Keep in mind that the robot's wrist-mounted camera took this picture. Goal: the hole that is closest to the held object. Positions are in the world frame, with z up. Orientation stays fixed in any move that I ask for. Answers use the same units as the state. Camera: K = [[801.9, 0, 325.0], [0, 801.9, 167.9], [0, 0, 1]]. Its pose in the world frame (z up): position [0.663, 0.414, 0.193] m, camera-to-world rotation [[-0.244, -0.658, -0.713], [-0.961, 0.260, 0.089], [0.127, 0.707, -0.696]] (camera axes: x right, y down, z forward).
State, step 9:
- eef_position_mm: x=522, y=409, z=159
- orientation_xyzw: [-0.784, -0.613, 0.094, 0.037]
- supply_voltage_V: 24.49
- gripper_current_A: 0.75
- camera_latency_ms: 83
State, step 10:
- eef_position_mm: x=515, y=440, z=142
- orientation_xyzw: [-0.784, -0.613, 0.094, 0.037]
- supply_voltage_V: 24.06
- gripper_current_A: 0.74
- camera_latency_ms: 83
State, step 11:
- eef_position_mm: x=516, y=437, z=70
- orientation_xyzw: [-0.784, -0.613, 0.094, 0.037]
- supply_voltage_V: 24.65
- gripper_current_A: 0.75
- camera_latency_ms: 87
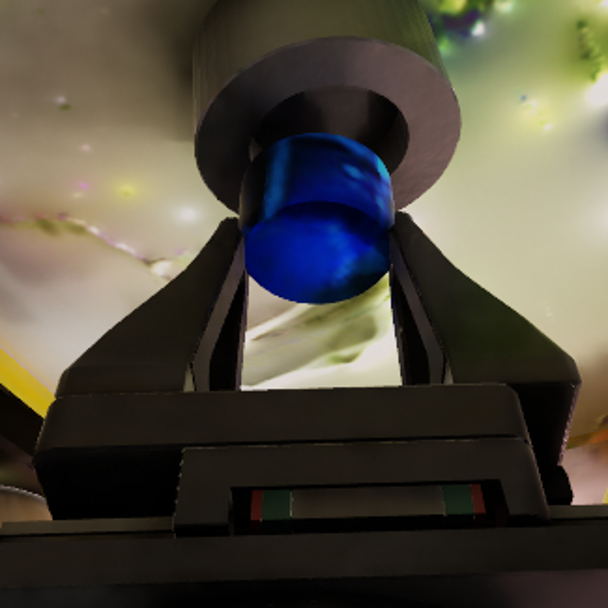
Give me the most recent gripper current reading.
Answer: 0.75 A
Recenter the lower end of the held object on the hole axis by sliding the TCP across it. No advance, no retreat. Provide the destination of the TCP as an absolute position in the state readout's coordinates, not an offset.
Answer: x=524, y=431, z=70
